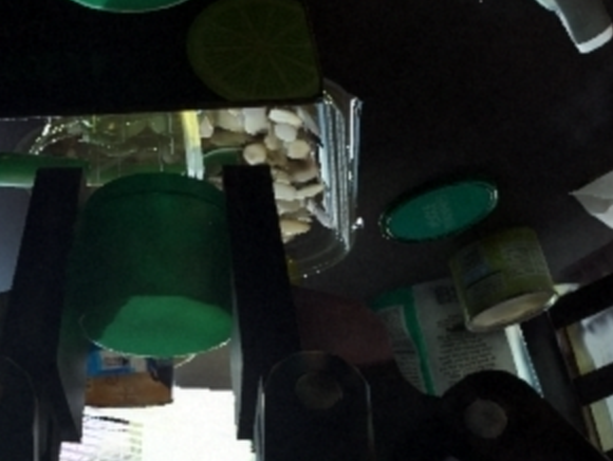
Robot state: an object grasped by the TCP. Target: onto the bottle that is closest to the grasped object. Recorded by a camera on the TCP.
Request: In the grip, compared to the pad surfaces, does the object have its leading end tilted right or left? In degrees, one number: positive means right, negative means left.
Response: 1
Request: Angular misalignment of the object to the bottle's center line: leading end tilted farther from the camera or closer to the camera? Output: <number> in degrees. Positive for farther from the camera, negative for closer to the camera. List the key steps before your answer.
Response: Leading end at (159, 217)
10 mm back along its center line: (158, 271)
If it were straight, that would be at (164, 273)
The difference has a component of 2.3 px closer to the camera
At about 2.67 px/mm, that's 2.3 / 2.67 = 0.9 mm
Its tail end leans asin(0.9 / 10) = 5° that way, so its leading end points farther from the camera
=> 5
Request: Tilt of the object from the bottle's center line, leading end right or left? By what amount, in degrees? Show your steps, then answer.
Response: Leading end at (159, 217)
10 mm back along its center line: (158, 271)
If it were straight, that would be at (164, 273)
The difference has a component of 5.8 px left
At about 6.56 px/mm, that's 5.8 / 6.56 = 0.9 mm
Its tail end leans asin(0.9 / 10) = 5° that way, so its leading end points right
=> 5 degrees right
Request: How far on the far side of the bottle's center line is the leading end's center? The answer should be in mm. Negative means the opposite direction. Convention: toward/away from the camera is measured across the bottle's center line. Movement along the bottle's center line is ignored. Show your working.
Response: Leading end at (159, 217), bottle at (146, 183)
Gap along the axis ≈ 8.1 mm
Pushed straight on, it lands at (156, 174)
Its miss has a component of 7.8 px closer to the camera
Scale that way ≈ 3.14 px/mm
Offset = 7.8 / 3.14 = 2.5 mm
=> -2.5
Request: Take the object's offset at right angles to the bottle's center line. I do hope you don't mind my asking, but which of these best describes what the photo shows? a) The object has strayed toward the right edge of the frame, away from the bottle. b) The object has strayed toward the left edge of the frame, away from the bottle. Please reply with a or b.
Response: a
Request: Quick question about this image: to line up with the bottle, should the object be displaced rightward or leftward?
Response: It should be displaced leftward.
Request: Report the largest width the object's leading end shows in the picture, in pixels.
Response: 152
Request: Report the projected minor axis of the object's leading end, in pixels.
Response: 85
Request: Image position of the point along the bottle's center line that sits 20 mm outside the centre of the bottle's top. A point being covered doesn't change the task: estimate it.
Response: (154, 292)
